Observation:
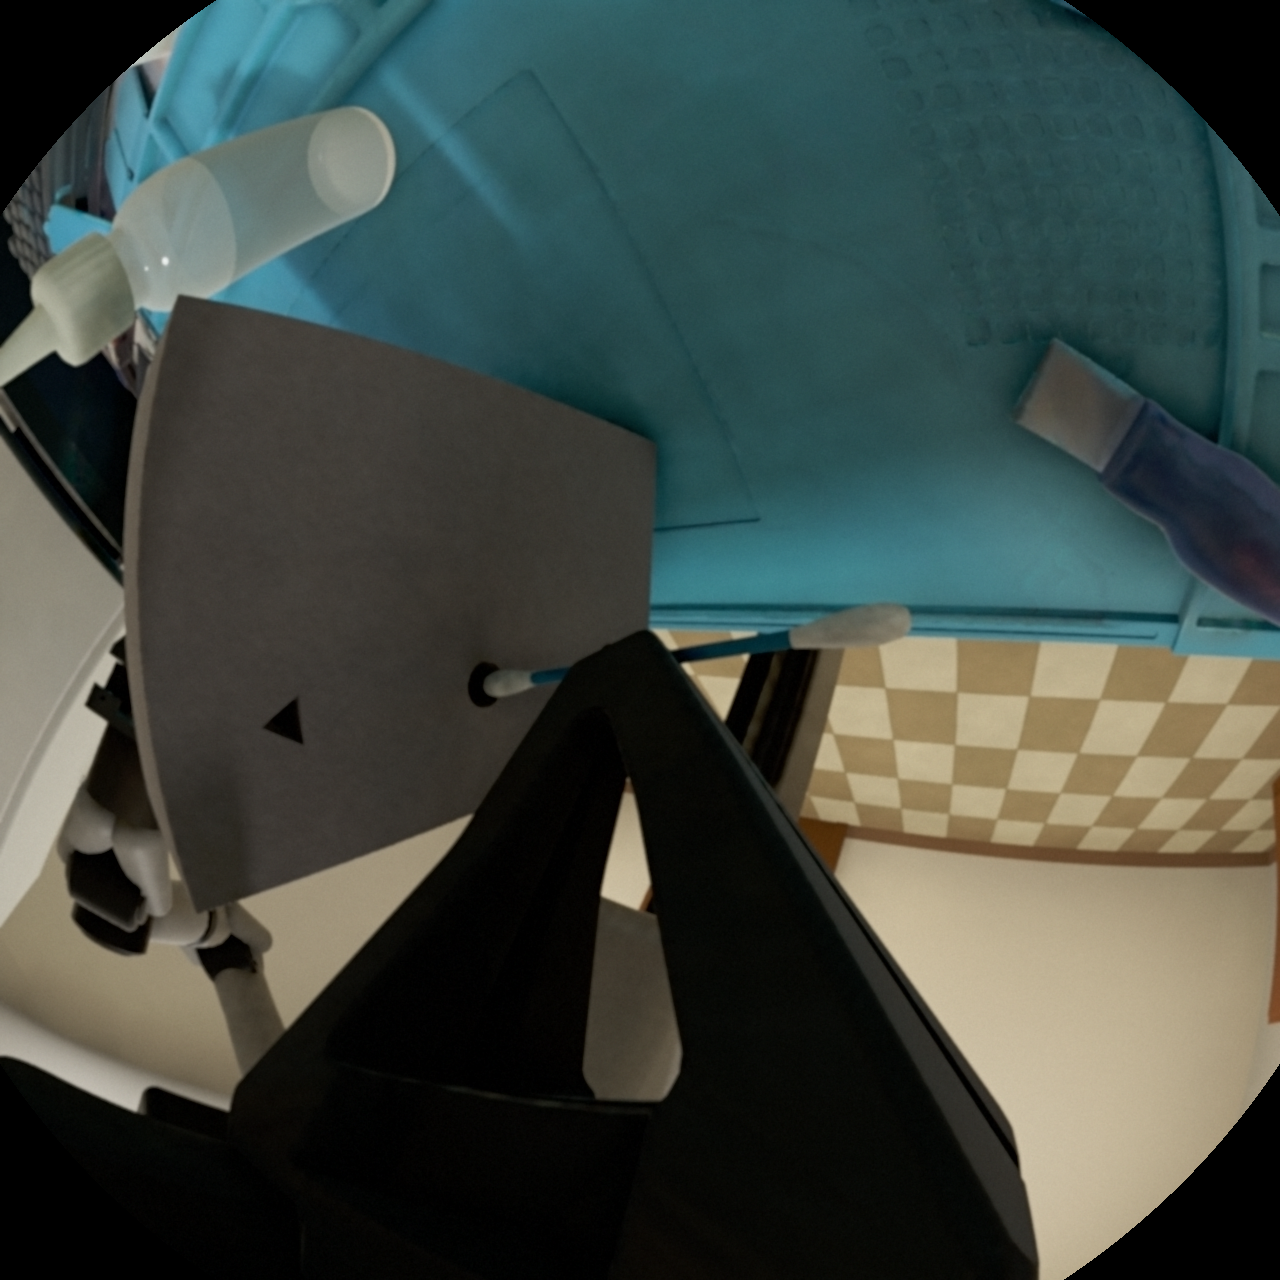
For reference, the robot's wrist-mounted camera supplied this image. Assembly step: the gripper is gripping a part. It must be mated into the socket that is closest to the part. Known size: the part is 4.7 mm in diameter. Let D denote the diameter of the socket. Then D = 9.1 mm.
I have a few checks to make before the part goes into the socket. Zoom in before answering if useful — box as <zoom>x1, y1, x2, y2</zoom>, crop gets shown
<zoom>420, 580, 620, 780</zoom>
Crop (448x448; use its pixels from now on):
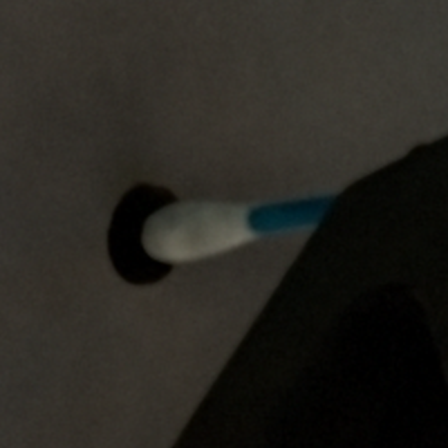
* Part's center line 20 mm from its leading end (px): (305, 213)

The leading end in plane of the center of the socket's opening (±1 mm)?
Yes
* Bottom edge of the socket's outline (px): (136, 287)
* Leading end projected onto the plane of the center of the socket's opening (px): (149, 235)
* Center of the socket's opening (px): (147, 235)
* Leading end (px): (151, 236)
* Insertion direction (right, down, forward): [-0.85, -0.10, 0.52]
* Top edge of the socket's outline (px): (159, 183)

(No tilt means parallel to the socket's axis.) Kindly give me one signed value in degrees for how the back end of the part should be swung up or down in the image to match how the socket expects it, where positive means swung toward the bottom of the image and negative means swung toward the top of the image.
+12.2°

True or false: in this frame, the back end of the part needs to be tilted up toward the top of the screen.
False

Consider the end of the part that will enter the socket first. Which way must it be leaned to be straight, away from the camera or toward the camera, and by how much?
Toward the camera, 9.7°
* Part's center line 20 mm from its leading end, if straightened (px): (327, 276)
